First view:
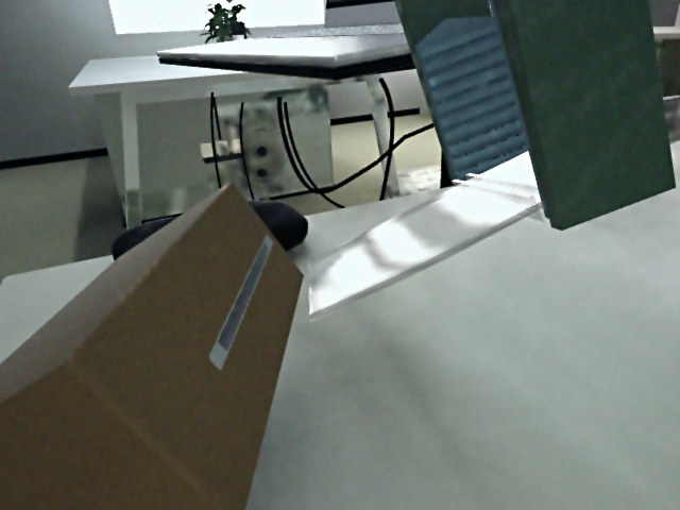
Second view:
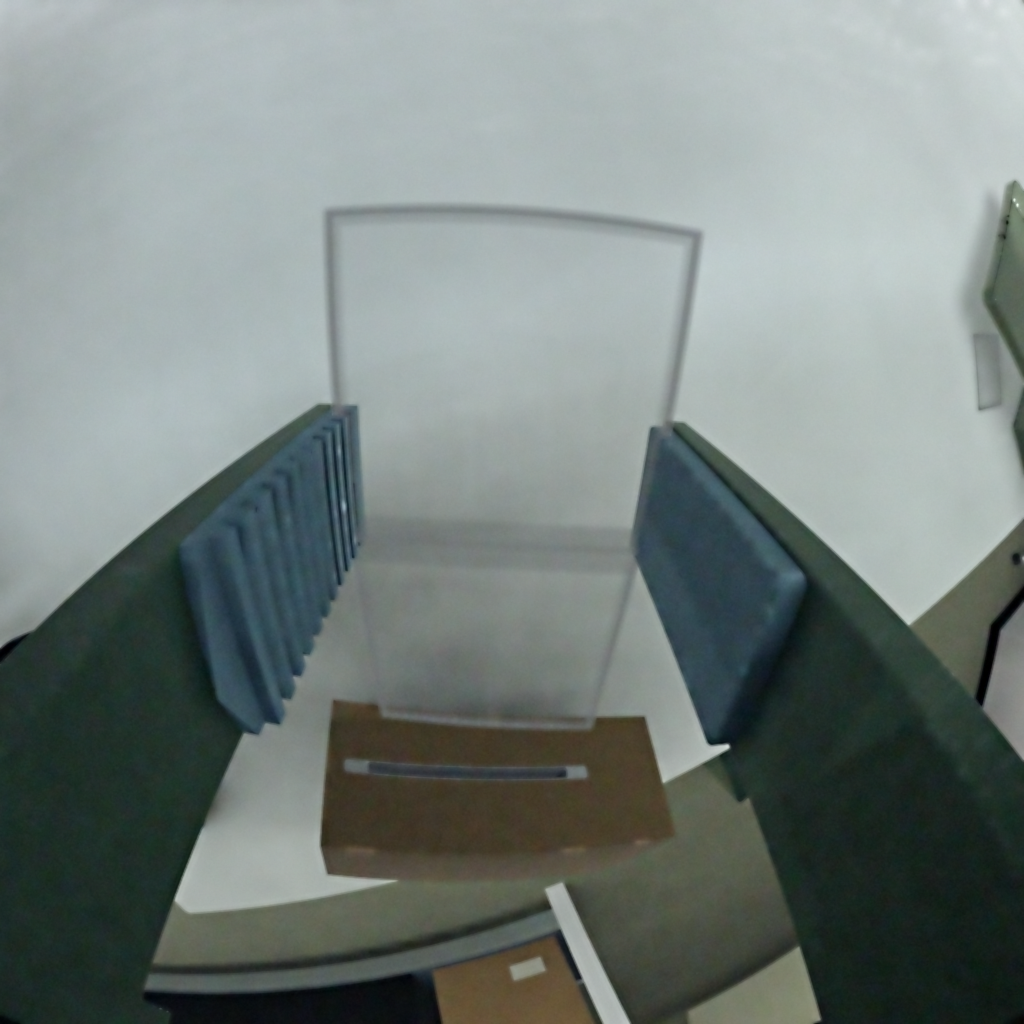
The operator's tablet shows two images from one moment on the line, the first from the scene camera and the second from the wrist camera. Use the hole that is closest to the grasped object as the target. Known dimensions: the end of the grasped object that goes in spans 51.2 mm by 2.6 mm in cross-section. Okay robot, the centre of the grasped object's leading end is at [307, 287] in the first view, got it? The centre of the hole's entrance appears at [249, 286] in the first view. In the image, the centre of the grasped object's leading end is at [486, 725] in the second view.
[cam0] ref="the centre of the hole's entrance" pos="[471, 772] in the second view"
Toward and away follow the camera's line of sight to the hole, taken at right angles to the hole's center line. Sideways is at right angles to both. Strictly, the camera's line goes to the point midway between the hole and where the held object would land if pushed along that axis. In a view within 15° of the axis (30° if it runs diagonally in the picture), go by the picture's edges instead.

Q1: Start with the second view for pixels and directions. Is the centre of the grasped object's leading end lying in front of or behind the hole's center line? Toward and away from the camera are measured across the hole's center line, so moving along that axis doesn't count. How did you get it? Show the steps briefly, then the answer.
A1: The second view: leading end at [486, 725], hole at [471, 772]
The first view: leading end at [307, 287], hole at [249, 286]
Let g be the gap along the axis, d the offset away from the second view's camera, and s the offset to the right in the second view
s ≈ -3.1 mm
In the second view it looks 11.8 mm out along the axis: 0.41 g + 0.91 d + 0.03 s = 11.8
In the first view it looks 12.4 mm out along the axis: 0.89 g - 0.11 d - 0.43 s = 12.4
Solving: g = 13.3 mm, d = 7.1 mm
Answer: behind
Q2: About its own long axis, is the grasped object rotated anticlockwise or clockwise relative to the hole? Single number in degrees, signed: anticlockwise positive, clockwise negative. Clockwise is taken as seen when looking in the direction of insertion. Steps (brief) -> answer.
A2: Across its leading end, its midline runs from [383, 716] to [589, 728]
Matched to the hole, that would run from [382, 727] to [587, 717]
So it's rolled about 8° clockwise
Answer: -8
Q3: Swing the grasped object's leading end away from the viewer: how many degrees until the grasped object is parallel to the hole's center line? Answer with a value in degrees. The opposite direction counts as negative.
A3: 1
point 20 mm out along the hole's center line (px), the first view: [311, 249]
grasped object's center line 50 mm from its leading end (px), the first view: [483, 199]
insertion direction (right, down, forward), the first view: [-0.83, 0.48, 0.26]
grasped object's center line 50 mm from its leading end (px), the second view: [494, 563]
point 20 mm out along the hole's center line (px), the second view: [491, 742]
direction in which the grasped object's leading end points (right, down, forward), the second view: [-0.06, 0.85, 0.53]
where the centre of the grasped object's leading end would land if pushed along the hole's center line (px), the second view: [474, 746]
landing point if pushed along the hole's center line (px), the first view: [265, 310]
